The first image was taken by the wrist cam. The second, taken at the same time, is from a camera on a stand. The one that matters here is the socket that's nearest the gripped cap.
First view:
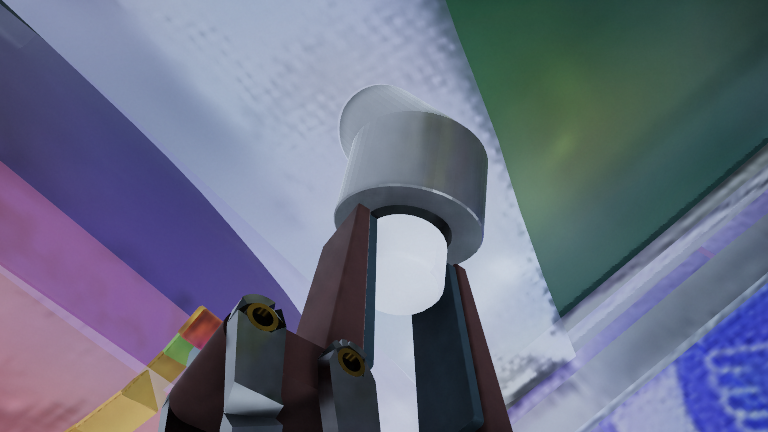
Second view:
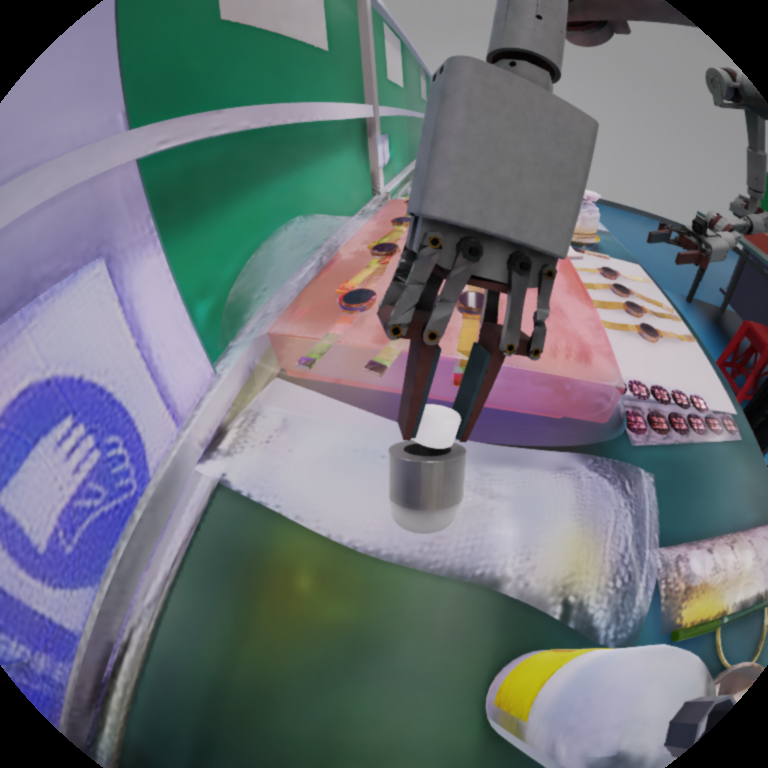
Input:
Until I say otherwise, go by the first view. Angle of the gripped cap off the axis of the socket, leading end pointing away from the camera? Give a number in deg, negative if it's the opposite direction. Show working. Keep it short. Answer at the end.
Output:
If it were straight, the gripped cap would be seen about 59° from end-on
It's seen about 44° from end-on
Its rear end leans 59 - 44 = 15° nearer to the camera, so its leading end points further from the camera
Answer: 15
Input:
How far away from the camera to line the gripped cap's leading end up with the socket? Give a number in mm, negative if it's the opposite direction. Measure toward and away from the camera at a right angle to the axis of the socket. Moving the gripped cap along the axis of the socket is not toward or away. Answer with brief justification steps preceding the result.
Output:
The first view: leading end at (403, 247), socket at (407, 232)
The second view: leading end at (431, 438), socket at (427, 449)
Let g be the gap along the axis, d the offset away from the first view's camera, and s the offset to the right in the first view
s ≈ -0.4 mm
In the first view it looks 4.8 mm out along the axis: 0.84 g + 0.54 d = 4.8
In the second view it looks 2.5 mm across the axis (right is positive): -0.77 d - 0.64 s = 2.5
Solving: g = 7.6 mm, d = -2.9 mm
Answer: 2.9
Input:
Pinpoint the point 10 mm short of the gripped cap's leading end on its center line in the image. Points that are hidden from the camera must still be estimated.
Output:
(400, 269)
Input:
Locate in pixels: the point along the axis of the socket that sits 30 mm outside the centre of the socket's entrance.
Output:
(393, 314)
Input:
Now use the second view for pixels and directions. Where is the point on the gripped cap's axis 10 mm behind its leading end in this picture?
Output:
(435, 423)
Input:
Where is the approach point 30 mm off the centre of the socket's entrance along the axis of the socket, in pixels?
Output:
(428, 403)
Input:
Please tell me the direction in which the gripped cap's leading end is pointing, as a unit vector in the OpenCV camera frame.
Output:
[-0.16, 0.95, 0.27]
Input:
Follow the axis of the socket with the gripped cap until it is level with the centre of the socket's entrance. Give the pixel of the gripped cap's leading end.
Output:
(431, 449)
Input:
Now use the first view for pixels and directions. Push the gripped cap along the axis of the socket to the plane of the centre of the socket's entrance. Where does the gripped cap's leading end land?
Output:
(406, 227)
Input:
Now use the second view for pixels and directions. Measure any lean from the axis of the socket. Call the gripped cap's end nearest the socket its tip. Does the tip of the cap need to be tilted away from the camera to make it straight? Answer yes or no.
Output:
no
